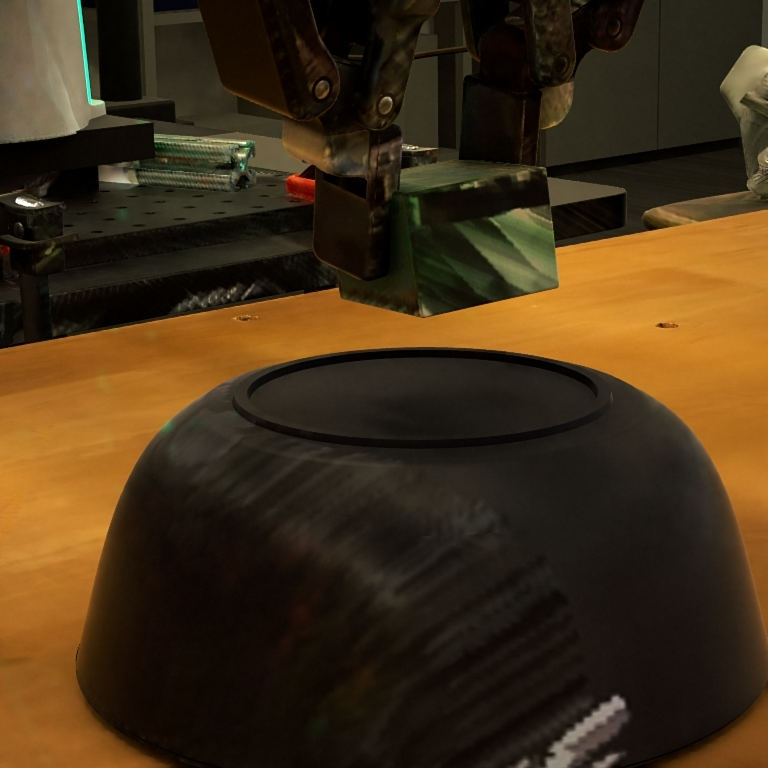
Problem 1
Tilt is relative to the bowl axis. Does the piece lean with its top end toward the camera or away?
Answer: away
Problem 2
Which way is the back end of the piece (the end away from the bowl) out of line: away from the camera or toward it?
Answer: Away from the camera
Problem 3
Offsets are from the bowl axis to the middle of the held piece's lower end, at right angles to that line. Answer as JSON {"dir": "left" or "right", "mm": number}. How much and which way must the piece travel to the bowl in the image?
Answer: {"dir": "left", "mm": 7}
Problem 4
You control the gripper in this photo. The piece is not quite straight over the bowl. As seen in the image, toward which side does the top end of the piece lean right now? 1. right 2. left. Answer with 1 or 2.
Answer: 2
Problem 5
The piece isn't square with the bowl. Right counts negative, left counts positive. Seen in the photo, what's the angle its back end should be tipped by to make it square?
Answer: -6°
